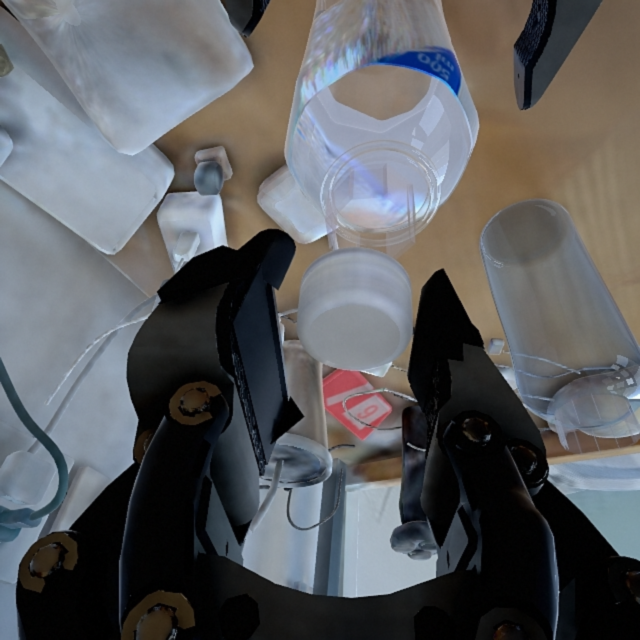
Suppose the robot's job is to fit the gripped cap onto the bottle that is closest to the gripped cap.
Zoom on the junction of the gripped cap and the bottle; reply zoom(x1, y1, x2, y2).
zoom(220, 180, 450, 410)
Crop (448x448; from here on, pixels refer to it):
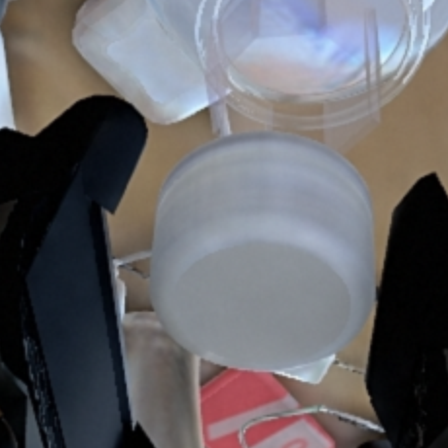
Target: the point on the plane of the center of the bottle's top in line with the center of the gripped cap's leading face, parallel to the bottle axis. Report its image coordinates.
[264, 182]
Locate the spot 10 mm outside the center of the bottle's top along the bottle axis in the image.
[293, 149]
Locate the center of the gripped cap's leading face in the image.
[263, 214]
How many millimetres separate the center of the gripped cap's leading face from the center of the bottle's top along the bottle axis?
6.7 mm
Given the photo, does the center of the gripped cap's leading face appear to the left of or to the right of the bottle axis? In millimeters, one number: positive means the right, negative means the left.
-3.7
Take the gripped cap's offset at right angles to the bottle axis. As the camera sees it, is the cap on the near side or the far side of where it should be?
the far side
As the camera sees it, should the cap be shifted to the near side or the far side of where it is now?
the near side
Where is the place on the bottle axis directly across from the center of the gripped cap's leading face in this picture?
[293, 132]
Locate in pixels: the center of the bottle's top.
[293, 101]
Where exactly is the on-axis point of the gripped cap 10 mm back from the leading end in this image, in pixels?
[262, 265]
